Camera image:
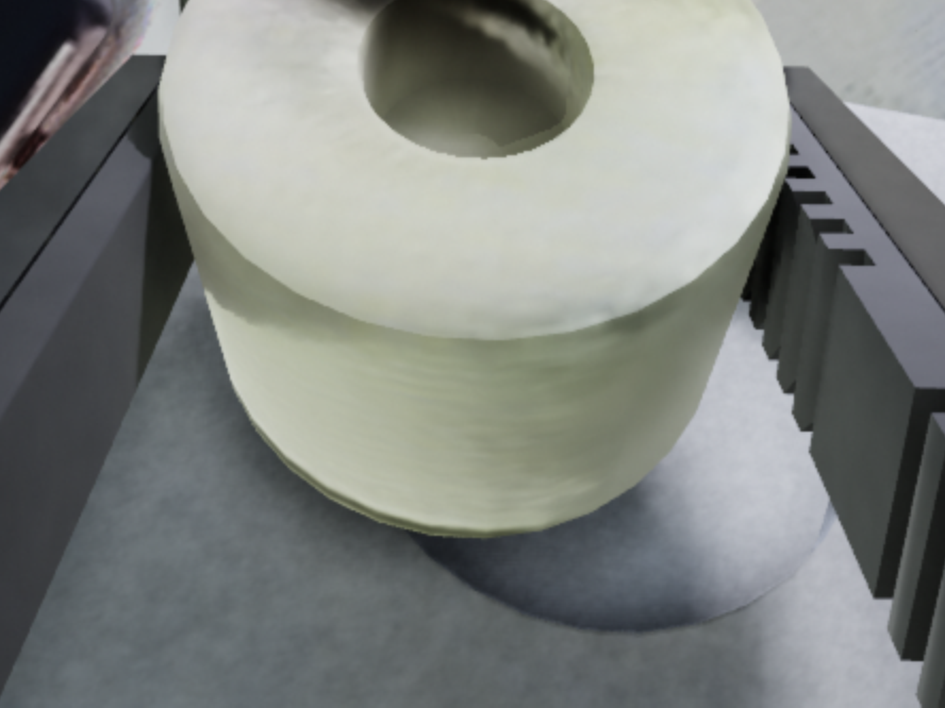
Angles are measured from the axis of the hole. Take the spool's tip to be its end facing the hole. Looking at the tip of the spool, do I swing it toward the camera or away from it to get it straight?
Away
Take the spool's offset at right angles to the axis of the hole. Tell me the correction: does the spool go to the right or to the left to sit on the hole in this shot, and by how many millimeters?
To the right, 12.2 millimeters
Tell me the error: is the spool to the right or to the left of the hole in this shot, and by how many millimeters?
To the left, 12.2 millimeters
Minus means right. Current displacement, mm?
12.2 mm
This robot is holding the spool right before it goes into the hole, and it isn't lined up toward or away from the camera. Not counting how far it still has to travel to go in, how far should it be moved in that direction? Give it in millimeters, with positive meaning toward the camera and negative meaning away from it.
+0.8 mm
